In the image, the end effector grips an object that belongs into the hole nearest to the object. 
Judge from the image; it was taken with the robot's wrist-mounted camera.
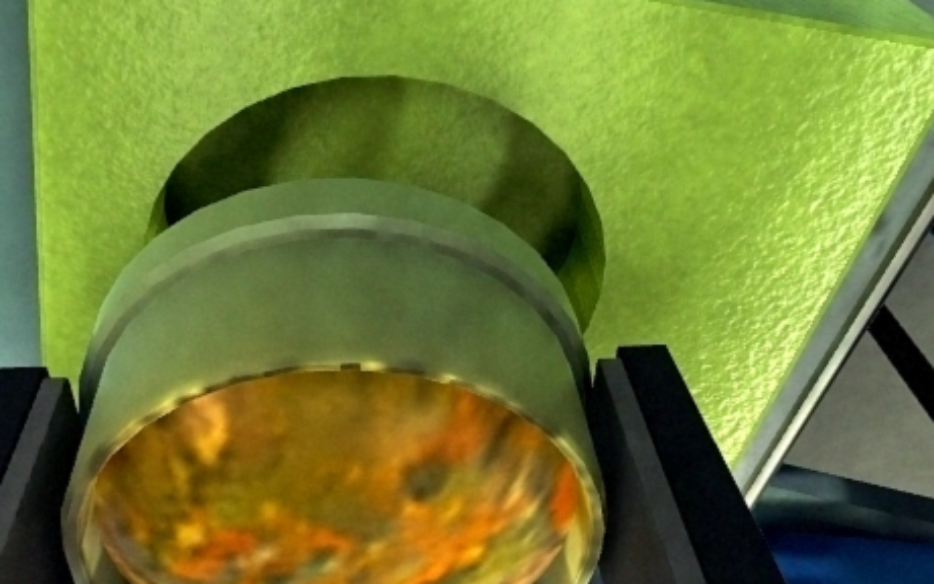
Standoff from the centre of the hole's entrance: 13.8 mm
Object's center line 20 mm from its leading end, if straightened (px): [337, 484]
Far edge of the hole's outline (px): [373, 442]
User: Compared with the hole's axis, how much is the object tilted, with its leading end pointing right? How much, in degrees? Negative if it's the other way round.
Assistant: -1
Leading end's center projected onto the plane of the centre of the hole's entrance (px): [341, 317]
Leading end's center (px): [340, 377]
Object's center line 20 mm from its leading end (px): [339, 484]
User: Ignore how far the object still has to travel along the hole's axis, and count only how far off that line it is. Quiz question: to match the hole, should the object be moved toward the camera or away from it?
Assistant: Toward it
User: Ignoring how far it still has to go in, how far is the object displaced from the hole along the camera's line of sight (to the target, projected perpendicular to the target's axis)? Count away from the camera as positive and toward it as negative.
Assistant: +7.1 mm
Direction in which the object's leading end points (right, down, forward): [-0.05, -0.53, 0.84]
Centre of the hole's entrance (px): [375, 284]
